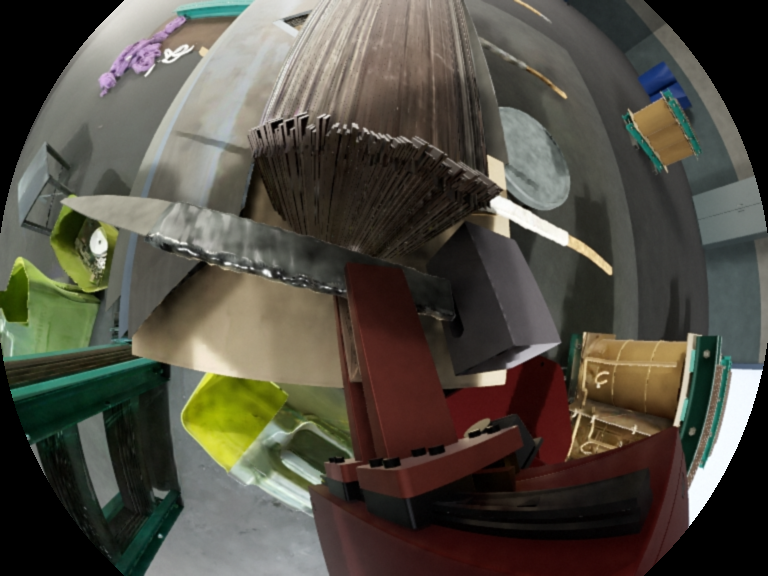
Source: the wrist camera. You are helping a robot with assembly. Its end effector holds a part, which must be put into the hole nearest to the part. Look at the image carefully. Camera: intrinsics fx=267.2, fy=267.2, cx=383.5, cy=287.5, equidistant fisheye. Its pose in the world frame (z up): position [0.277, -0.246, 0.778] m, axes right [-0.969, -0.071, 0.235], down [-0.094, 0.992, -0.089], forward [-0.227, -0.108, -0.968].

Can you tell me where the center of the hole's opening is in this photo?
(452, 315)
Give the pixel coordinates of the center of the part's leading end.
(451, 300)
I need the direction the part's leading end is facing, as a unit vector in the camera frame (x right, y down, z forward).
[0.91, 0.25, 0.34]
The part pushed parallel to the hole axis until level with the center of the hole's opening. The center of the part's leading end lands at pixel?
(456, 301)
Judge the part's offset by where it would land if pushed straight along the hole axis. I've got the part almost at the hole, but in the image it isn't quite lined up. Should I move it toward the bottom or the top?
bottom
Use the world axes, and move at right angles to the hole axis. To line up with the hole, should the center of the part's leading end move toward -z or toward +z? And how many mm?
-z, 2.6 mm
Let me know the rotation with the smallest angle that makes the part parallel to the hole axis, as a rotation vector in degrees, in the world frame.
[-2, -6, 8]
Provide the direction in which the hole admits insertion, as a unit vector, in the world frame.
[-0.97, 0.01, -0.23]
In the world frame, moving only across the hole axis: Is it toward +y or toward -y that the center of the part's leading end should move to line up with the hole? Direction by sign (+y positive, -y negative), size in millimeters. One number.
6.5
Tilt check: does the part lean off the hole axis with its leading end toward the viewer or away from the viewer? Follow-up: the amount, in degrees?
toward, 6°
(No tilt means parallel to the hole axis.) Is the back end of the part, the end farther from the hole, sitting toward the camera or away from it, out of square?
Away from it
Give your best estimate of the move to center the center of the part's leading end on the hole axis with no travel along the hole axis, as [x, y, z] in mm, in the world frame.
[0.7, 6.5, -2.6]
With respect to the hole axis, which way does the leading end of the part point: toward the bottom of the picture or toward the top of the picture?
down
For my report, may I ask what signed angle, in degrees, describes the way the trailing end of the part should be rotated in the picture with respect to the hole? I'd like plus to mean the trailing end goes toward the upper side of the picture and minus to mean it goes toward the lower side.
-8°
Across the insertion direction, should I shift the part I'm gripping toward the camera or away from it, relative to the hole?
I should shift it away from the camera.
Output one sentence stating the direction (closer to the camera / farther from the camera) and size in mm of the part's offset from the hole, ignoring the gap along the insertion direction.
The part is 2.2 mm closer to the camera.
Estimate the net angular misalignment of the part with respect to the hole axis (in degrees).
10°
